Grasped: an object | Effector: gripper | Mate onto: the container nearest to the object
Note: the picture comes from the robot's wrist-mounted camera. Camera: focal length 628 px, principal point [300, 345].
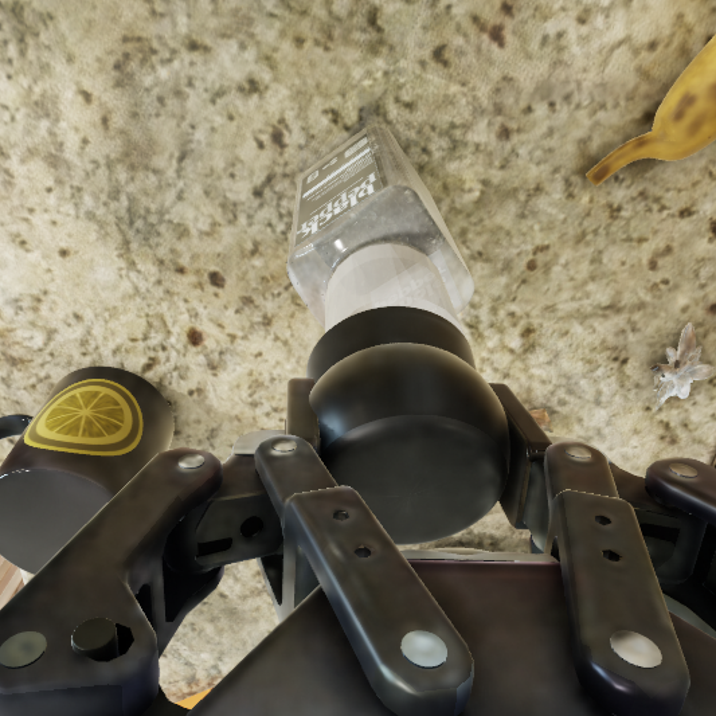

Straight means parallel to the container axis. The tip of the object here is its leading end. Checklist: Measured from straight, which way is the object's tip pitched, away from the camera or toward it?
The tip is pitched 9° toward the camera.
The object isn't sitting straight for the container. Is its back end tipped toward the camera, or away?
Away
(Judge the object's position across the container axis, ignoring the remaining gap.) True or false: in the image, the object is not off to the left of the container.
False
